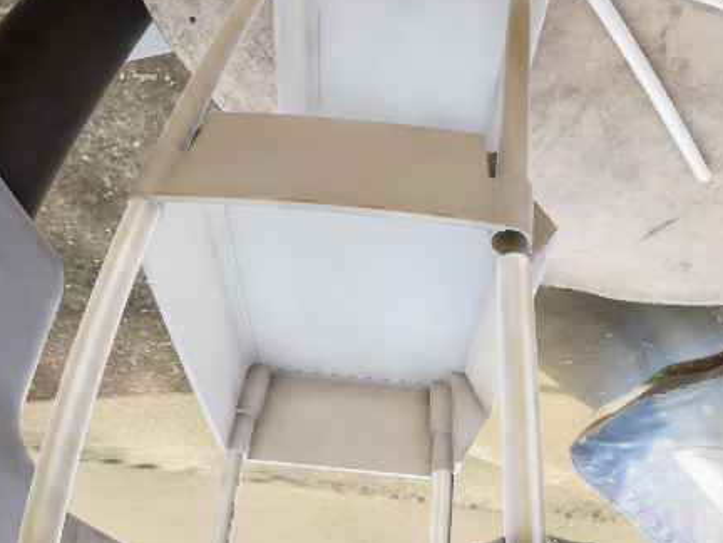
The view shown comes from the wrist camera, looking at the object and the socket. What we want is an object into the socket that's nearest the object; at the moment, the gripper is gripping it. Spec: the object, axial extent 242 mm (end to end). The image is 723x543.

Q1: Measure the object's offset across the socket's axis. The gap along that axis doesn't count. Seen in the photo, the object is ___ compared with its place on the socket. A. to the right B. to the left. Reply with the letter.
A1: A

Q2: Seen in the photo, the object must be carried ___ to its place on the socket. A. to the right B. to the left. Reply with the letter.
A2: B

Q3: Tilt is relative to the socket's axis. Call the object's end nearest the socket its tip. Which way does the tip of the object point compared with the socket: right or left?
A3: Left

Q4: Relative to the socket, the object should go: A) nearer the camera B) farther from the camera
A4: A

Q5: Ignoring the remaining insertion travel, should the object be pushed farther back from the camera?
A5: No.

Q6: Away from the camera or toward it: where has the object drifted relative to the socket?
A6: Away from it
